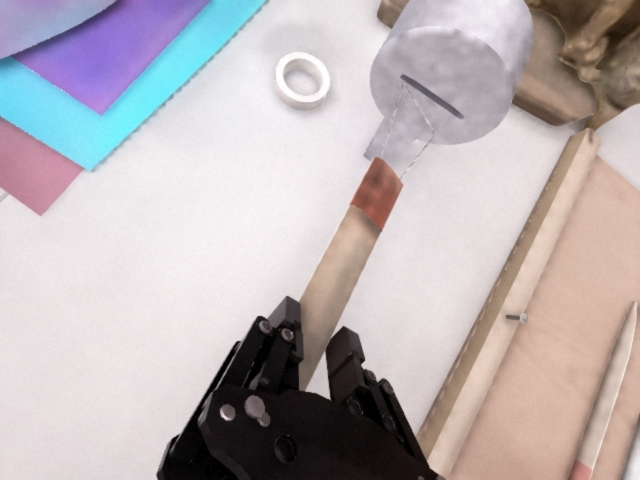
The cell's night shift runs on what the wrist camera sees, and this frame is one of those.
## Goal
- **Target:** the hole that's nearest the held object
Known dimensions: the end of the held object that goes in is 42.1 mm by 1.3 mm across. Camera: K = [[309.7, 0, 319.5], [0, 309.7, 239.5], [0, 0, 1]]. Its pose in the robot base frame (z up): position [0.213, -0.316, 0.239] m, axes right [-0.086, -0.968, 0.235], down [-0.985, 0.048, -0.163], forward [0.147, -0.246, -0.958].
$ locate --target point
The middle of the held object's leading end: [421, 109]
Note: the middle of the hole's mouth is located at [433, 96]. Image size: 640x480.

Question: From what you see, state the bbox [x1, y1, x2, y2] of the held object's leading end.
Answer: [404, 82, 435, 132]
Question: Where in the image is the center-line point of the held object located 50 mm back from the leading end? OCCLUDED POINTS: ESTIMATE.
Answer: [388, 174]
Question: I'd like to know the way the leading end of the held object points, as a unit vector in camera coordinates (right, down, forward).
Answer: [0.46, -0.85, 0.25]
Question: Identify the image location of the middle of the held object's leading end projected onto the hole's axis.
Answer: [431, 100]
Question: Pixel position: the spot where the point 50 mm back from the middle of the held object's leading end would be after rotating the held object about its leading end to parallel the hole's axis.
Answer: [388, 173]
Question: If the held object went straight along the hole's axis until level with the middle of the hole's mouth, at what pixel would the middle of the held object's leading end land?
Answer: [422, 105]
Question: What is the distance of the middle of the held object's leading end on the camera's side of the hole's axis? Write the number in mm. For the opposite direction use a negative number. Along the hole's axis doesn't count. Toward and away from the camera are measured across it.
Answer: -9.5
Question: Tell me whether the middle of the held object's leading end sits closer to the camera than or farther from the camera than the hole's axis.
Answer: farther
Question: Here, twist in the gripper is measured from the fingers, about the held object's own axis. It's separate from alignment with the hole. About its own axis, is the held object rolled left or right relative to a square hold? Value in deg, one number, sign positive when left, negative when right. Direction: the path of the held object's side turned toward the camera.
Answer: -18
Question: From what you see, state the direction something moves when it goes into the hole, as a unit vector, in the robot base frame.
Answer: [0.84, -0.55, 0.00]
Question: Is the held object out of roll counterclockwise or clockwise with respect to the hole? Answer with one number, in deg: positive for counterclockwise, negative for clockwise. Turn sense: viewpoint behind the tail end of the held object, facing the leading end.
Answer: -29
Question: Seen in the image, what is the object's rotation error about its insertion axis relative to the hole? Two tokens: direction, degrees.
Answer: clockwise 29
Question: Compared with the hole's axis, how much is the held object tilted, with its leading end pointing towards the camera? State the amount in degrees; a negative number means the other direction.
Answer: 1
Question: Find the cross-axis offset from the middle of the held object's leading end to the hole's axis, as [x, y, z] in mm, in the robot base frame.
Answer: [-0.4, -0.7, 10.0]
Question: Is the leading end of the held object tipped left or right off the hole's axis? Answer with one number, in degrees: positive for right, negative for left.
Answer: 0
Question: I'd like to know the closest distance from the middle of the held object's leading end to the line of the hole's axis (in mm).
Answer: 10.0 mm
